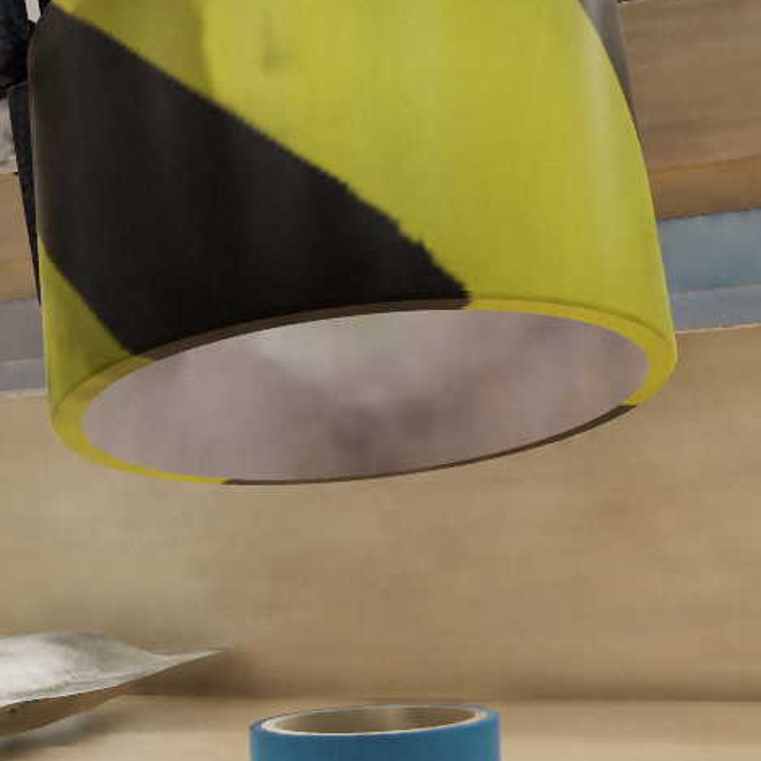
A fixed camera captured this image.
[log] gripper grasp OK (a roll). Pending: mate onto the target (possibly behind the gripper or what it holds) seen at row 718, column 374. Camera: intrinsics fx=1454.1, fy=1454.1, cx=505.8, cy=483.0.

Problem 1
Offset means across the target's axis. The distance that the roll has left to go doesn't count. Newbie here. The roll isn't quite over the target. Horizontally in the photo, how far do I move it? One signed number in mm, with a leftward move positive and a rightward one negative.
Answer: +1.1 mm

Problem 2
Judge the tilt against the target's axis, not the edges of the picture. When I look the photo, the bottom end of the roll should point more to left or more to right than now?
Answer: left

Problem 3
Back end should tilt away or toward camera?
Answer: toward

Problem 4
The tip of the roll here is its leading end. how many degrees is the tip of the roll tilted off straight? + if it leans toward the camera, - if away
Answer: +11.0°
